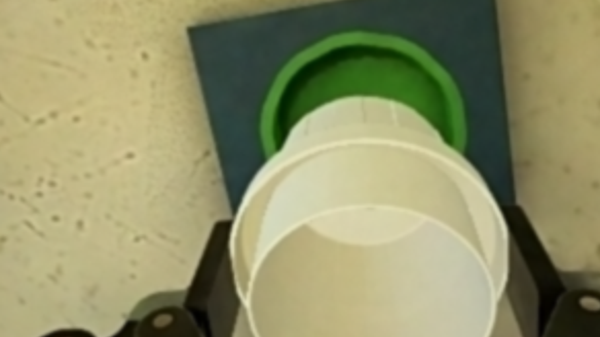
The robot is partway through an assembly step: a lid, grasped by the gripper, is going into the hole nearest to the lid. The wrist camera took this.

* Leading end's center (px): (362, 174)
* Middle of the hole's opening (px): (362, 133)
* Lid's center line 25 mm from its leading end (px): (364, 215)
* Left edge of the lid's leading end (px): (277, 176)
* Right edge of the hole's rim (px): (454, 130)
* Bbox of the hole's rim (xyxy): [272, 44, 453, 215]
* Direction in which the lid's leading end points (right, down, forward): [0.06, -0.38, 0.92]
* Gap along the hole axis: 4.9 mm
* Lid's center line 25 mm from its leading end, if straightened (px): (363, 207)
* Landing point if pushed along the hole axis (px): (362, 168)
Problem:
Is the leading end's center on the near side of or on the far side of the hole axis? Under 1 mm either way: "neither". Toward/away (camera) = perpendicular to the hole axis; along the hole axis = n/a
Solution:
Far side
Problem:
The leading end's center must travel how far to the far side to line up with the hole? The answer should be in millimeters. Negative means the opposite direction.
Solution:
-12.7
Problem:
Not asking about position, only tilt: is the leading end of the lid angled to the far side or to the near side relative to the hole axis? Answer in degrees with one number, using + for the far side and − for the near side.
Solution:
-6
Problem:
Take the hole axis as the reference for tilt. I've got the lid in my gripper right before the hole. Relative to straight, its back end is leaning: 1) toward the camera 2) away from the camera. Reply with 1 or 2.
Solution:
2
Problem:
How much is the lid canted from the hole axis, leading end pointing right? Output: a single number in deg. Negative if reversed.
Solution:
0
